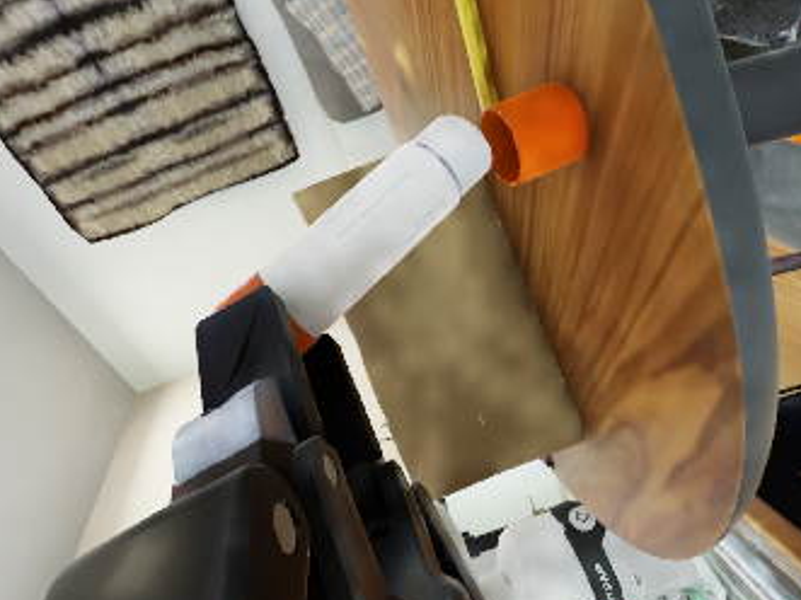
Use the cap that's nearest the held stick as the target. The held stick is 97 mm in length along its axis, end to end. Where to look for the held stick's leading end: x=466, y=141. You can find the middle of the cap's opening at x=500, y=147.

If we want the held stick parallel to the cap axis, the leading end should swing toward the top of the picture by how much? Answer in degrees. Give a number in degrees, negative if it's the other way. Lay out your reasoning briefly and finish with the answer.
Leading end at x=466, y=141
50 mm back along its center line: x=361, y=240
If it were straight, that would be at x=330, y=196
The difference has a component of 50.9 px toward the bottom of the picture
At about 3.03 px/mm, that's 50.9 / 3.03 = 16.8 mm
Its back end leans asin(16.8 / 50) = 20° that way, so its leading end points toward the top of the picture
Answer: -20

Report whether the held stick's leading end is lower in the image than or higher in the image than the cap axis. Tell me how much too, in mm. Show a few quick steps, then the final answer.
Leading end at x=466, y=141, cap at x=500, y=147
Gap along the axis ≈ 8.9 mm
Pushed straight in, it lands at x=490, y=131
Its miss has a component of 18.3 px toward the top of the picture
Scale that way ≈ 2.99 px/mm
Offset = 18.3 / 2.99 = 6.1 mm
Answer: higher, 6.1 mm

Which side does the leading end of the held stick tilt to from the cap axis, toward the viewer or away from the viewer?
away

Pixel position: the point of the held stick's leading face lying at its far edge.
x=452, y=150

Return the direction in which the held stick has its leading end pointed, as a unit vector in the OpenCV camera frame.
[0.71, -0.68, 0.16]

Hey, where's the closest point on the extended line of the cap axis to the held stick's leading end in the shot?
x=475, y=157

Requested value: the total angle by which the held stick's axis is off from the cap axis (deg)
24°
